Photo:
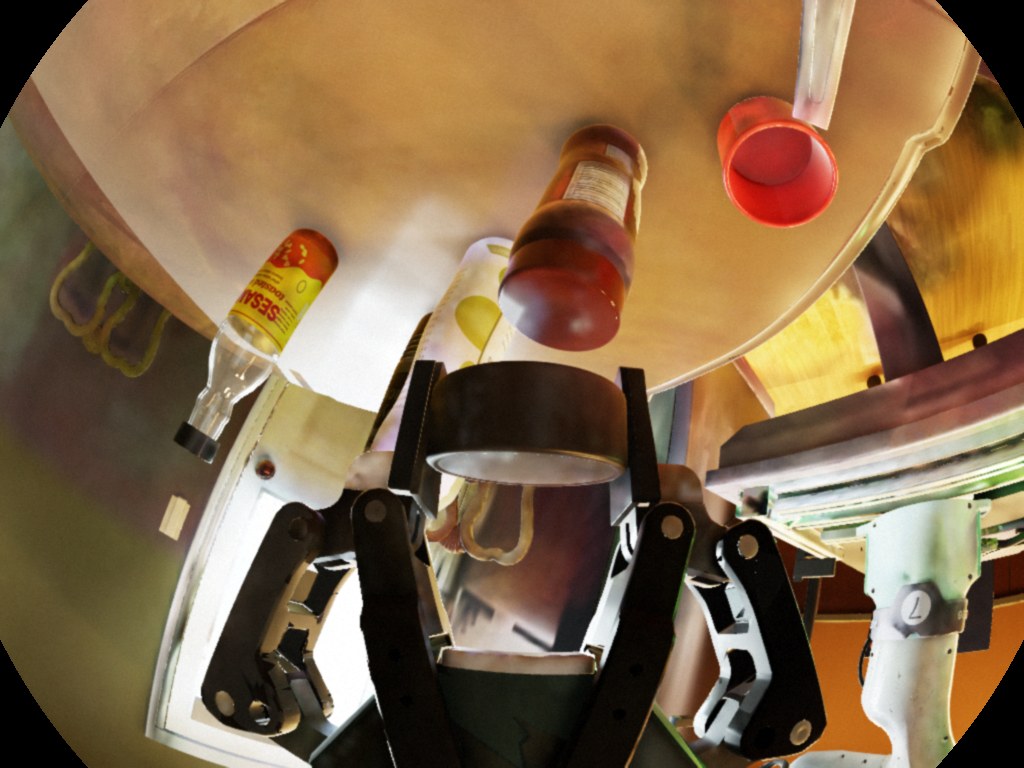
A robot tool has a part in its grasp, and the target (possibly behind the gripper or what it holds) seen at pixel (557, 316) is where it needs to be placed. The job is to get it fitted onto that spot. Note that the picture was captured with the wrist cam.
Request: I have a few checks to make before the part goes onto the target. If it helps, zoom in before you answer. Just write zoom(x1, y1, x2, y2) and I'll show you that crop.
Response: zoom(380, 140, 760, 520)
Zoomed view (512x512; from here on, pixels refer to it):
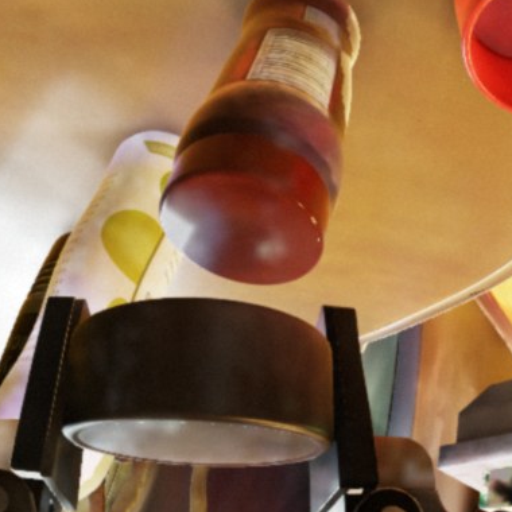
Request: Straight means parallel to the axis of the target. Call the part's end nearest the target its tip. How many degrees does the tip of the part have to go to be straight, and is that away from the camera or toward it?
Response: 5°, away from the camera
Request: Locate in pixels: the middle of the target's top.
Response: [239, 237]
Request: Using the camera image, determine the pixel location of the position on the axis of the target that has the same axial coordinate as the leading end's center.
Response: [198, 366]
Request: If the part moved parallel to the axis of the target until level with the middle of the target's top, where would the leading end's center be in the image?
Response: [243, 218]
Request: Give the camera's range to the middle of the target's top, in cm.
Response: 12.7 cm
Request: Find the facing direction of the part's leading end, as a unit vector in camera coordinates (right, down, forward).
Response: [0.05, -0.93, 0.38]
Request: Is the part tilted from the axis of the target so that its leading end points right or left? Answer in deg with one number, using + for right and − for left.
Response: -15
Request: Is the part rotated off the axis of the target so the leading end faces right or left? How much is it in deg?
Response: left, 15°
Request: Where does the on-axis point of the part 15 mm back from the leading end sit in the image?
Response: [198, 428]
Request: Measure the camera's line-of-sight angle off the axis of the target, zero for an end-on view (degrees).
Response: 52°
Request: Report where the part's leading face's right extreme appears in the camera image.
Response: [326, 360]
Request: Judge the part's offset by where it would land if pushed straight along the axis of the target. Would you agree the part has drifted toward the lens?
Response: Yes
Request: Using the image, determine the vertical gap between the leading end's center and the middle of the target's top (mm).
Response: 35.0 mm
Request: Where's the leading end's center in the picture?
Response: [201, 351]
